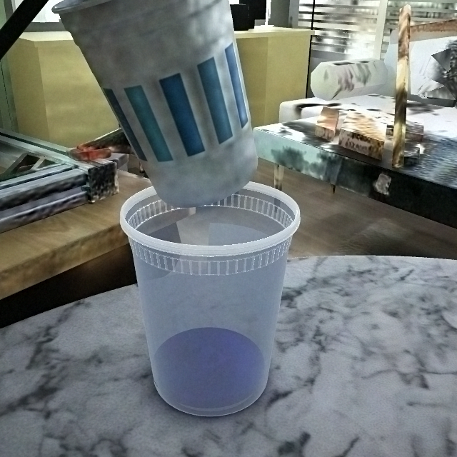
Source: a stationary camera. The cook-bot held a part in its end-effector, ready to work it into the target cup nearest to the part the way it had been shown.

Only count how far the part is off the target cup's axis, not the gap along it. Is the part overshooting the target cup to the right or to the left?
left

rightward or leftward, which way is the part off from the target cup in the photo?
leftward

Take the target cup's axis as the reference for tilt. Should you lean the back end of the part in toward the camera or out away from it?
away

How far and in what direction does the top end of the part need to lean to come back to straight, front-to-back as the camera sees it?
7° away from the camera

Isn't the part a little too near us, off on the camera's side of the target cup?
No

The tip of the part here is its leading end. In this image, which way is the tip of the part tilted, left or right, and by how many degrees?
Right, 17 degrees

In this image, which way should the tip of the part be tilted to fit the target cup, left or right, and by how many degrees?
Left, 17 degrees

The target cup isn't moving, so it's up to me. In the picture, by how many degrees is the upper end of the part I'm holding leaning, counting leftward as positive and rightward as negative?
17°
